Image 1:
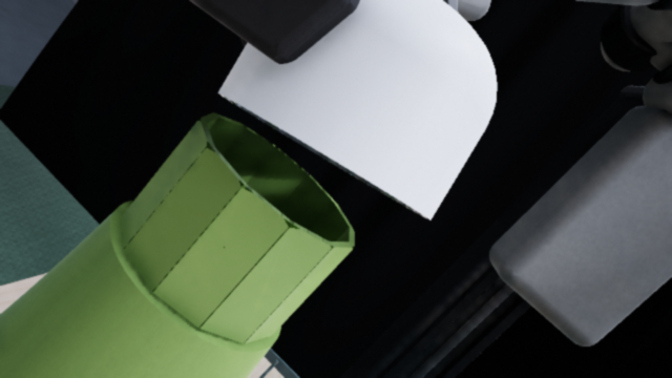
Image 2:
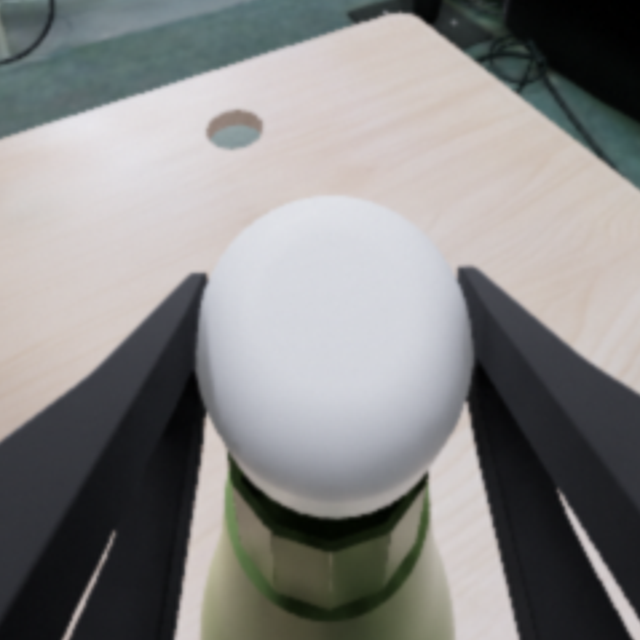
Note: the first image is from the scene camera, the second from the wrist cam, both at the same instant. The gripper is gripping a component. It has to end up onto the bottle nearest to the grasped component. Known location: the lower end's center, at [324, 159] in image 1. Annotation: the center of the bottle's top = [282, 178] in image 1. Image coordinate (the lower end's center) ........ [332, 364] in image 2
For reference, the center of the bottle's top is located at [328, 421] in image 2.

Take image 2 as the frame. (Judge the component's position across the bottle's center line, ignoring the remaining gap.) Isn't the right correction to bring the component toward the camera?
Yes
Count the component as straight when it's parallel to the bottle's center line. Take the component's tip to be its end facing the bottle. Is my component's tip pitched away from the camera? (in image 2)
Yes.
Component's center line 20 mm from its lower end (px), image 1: [380, 62]
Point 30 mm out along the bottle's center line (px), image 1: [389, 55]
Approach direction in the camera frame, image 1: [-0.65, 0.73, 0.20]
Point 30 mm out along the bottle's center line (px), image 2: [330, 323]
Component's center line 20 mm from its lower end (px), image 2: [334, 329]
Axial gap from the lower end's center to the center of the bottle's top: 8.9 mm
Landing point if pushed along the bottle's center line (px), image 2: [332, 391]
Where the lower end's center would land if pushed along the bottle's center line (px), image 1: [292, 195]
